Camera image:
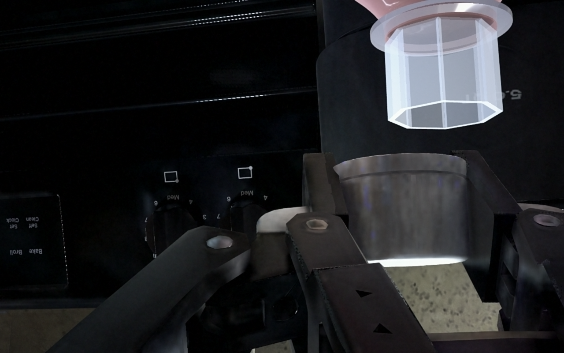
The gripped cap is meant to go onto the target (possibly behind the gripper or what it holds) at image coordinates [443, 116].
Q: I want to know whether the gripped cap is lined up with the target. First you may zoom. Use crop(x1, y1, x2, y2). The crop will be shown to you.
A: crop(214, 3, 564, 353)
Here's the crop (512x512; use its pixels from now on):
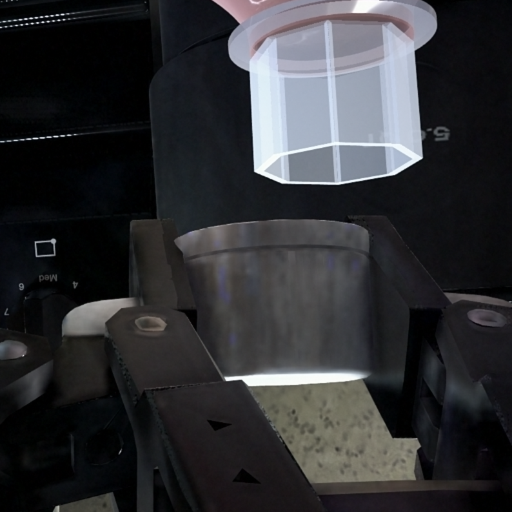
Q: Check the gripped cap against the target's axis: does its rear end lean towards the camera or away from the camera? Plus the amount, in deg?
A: Towards, 0.4°
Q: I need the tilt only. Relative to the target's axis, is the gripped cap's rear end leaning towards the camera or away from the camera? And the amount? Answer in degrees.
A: Towards, 0.4°
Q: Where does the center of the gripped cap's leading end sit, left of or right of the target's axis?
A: Left
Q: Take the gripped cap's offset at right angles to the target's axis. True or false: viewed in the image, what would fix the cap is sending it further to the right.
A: True
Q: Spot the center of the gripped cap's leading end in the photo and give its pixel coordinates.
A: [267, 237]
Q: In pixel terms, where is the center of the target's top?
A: [335, 166]
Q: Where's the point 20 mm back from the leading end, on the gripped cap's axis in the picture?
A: [275, 359]
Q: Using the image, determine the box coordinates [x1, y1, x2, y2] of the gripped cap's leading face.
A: [171, 215, 367, 256]
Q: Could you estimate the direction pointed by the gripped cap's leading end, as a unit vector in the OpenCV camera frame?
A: [-0.03, -0.98, 0.20]
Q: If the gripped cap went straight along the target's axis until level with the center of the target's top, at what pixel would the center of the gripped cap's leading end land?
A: [264, 173]
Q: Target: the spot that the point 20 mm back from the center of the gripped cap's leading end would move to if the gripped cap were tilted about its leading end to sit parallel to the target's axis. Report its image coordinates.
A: [274, 359]
